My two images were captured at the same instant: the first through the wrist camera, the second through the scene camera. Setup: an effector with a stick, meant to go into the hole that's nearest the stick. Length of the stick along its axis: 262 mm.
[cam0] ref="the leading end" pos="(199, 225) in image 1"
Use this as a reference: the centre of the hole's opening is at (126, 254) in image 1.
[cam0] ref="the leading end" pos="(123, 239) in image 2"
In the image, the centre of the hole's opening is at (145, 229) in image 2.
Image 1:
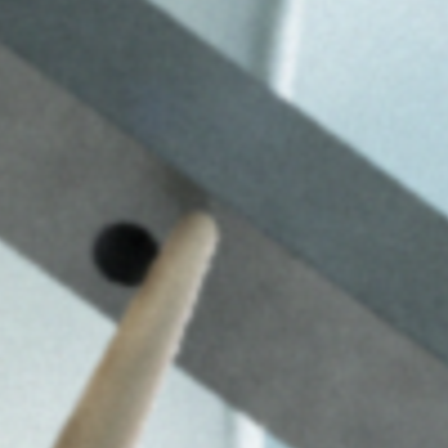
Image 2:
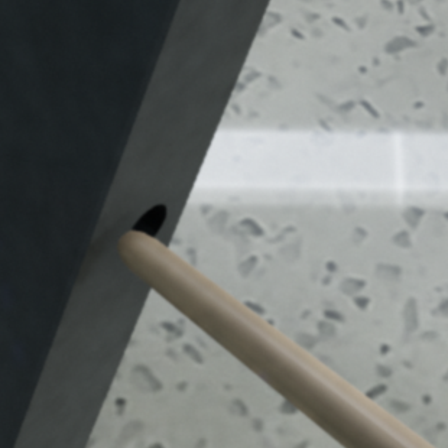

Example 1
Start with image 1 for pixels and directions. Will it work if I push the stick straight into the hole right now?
Not yet. Swing the stick's back end 8.0° to the left, pivoting on its leading end. Shift the stick 7 mm to the left and 4 mm toward the bottom of the picture. Then push it straight in.
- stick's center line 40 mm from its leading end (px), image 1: (128, 379)
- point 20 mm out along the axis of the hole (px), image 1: (55, 328)
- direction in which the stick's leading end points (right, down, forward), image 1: [-0.04, -0.24, 0.97]
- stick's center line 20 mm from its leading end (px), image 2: (283, 365)
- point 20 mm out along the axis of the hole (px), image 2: (301, 357)
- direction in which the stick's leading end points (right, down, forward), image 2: [-0.74, -0.55, 0.39]
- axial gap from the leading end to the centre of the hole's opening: 2 mm
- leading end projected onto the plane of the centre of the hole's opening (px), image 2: (108, 226)
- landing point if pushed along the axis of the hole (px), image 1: (205, 218)
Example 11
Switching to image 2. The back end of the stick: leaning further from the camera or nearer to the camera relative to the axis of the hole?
nearer
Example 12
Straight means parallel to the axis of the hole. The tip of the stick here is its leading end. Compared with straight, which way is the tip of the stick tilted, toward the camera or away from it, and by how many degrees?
Away from the camera, 8.0°
